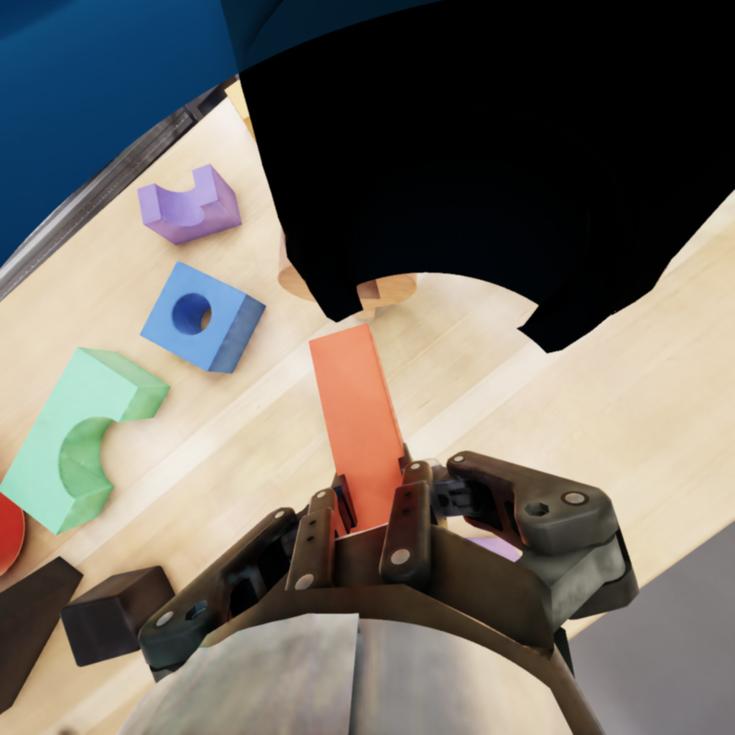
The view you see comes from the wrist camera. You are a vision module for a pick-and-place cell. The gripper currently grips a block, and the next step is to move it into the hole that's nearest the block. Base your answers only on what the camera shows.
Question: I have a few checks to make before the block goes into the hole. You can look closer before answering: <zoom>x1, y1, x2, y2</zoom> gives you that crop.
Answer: <zoom>210, 190, 570, 550</zoom>
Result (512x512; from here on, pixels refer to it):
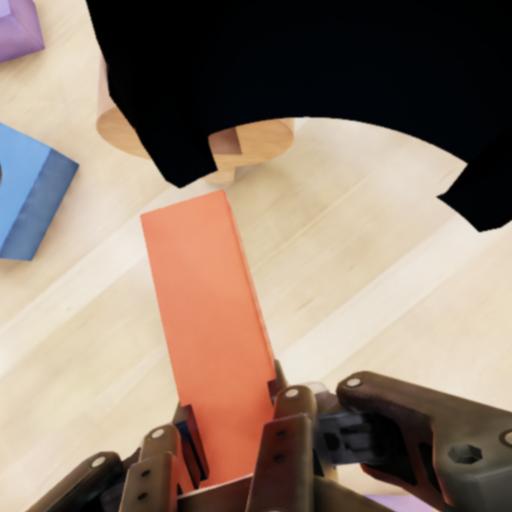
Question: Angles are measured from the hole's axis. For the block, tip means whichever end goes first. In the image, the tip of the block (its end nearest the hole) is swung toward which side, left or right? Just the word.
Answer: left
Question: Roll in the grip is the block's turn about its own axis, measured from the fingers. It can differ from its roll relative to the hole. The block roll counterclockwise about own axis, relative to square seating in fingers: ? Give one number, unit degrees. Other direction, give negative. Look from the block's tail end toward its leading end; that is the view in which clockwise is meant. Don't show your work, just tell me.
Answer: 0
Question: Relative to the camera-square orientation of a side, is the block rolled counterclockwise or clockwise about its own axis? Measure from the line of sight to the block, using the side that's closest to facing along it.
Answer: counterclockwise
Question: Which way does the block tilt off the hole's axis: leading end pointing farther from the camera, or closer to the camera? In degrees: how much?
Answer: 14° farther
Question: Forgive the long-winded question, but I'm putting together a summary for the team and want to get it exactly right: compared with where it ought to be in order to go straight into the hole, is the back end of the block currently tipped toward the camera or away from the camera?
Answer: Toward
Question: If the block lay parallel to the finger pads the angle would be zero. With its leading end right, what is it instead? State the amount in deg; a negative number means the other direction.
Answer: 3
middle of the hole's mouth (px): (196, 141)
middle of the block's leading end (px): (191, 215)
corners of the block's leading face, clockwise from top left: (138, 214), (223, 187), (235, 216), (164, 237)
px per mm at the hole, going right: 2.2
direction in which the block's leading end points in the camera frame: [-0.25, -0.93, 0.26]
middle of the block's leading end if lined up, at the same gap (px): (192, 215)
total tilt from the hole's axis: 21°
